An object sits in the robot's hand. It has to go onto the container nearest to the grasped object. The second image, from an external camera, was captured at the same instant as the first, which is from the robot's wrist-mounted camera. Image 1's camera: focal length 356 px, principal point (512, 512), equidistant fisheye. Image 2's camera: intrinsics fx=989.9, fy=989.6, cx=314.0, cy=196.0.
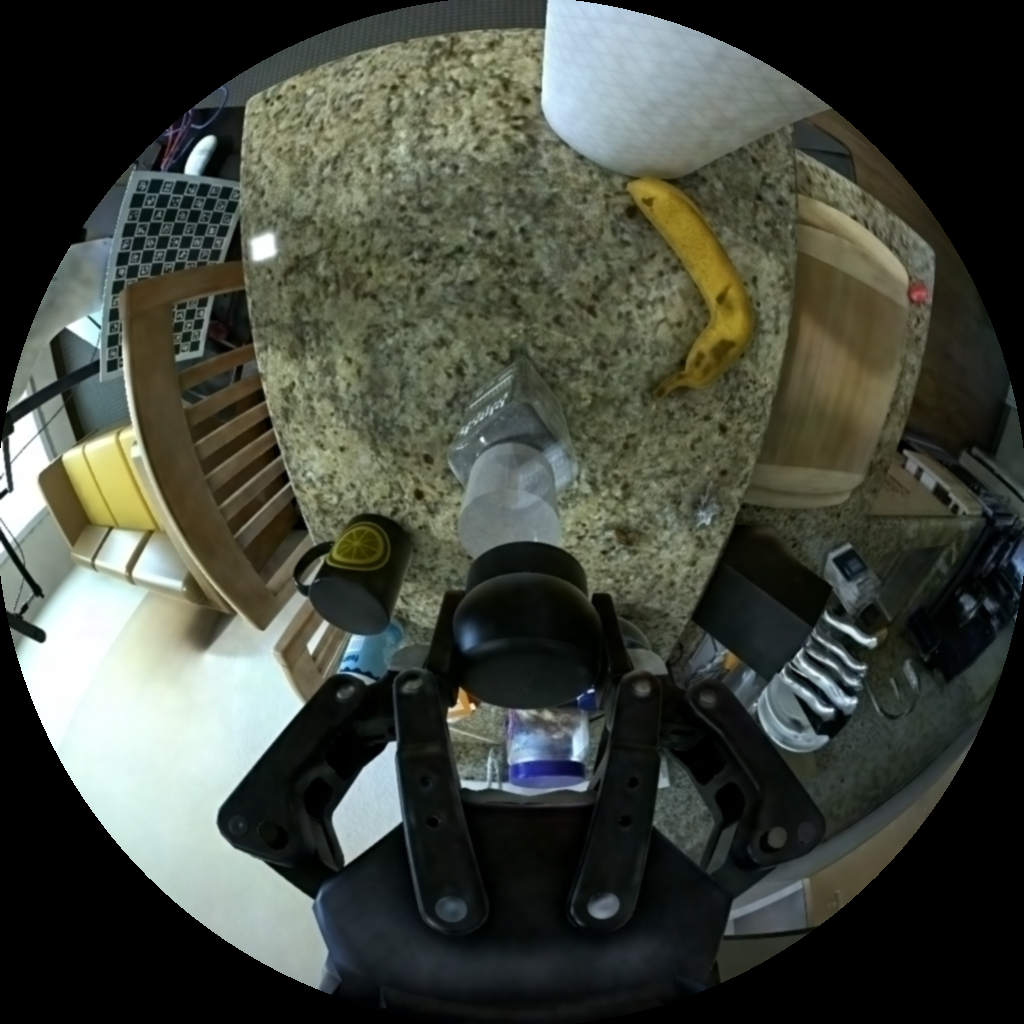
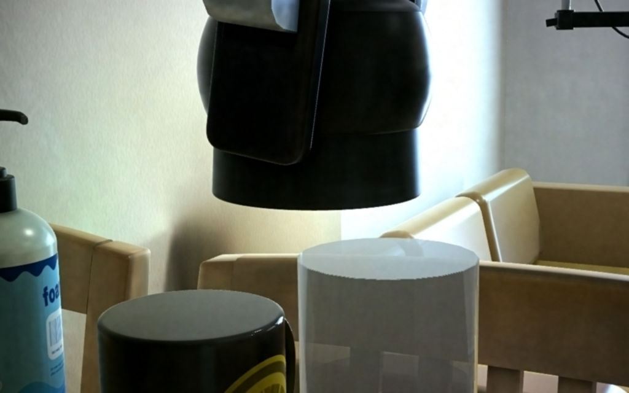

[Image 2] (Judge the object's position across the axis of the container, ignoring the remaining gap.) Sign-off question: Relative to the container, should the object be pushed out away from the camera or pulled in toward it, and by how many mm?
Out away from the camera, 1 mm
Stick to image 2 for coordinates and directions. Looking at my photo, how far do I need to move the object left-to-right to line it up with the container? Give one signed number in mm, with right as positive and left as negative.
+16 mm
